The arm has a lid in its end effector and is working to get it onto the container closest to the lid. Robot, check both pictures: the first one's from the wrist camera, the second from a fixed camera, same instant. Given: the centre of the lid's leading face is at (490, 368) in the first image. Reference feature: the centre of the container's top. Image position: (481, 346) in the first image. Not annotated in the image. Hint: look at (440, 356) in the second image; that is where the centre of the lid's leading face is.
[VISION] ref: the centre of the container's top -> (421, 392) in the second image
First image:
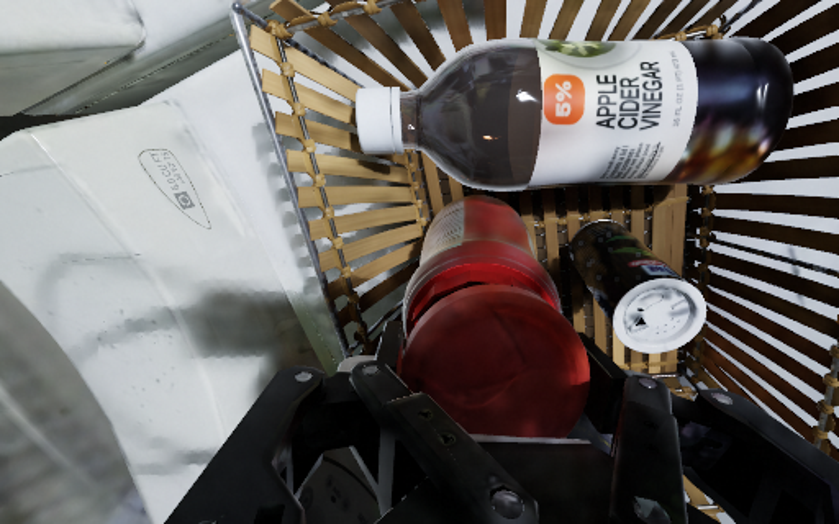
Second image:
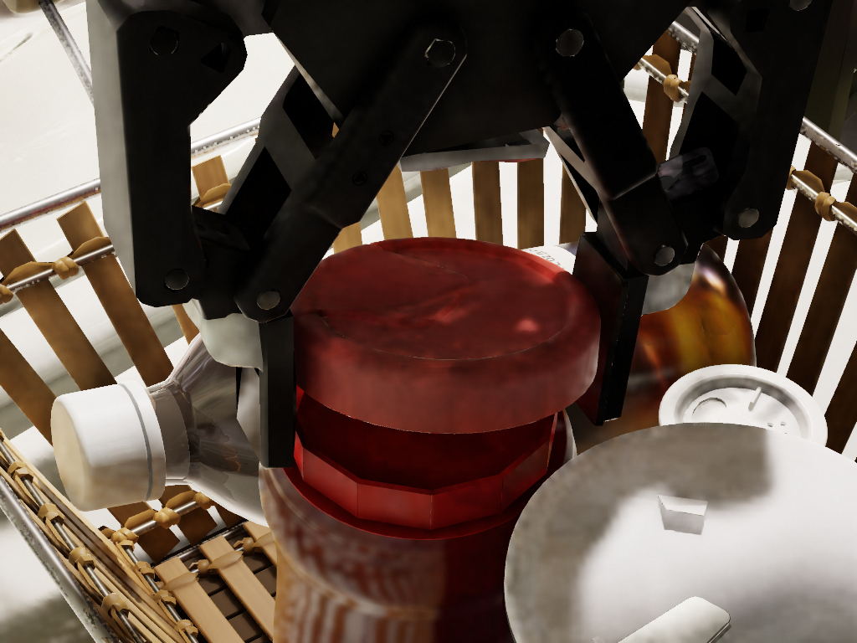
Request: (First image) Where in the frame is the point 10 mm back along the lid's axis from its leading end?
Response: (495, 381)

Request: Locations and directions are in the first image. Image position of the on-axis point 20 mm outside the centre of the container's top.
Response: (482, 381)

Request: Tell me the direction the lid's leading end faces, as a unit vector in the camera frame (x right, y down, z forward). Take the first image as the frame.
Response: [0.01, -0.17, 0.99]

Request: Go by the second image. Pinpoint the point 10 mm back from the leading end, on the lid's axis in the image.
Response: (441, 313)

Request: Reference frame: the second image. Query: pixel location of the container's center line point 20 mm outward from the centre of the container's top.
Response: (424, 322)

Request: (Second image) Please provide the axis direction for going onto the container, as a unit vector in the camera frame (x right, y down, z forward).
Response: [-0.03, 0.74, 0.67]

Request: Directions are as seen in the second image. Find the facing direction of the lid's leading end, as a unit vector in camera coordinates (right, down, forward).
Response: [-0.03, 0.89, 0.45]

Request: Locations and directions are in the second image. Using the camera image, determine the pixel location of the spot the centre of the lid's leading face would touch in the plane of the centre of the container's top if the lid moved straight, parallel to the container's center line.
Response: (438, 394)

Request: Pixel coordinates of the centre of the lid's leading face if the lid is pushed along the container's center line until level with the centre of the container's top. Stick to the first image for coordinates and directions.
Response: (488, 350)

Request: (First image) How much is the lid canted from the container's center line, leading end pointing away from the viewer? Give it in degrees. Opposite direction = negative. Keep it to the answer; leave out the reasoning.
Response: 13

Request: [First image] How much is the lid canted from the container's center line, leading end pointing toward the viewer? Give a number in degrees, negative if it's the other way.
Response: -13

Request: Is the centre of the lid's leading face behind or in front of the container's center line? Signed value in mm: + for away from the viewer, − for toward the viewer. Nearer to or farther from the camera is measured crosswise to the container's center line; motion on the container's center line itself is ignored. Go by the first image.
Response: 2

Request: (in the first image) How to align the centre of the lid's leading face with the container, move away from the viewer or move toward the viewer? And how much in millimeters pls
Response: 2 mm toward

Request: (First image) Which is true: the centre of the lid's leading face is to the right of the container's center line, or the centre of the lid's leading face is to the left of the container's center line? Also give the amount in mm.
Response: 3 mm right

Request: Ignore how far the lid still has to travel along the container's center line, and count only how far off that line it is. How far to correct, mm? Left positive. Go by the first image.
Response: 3 mm
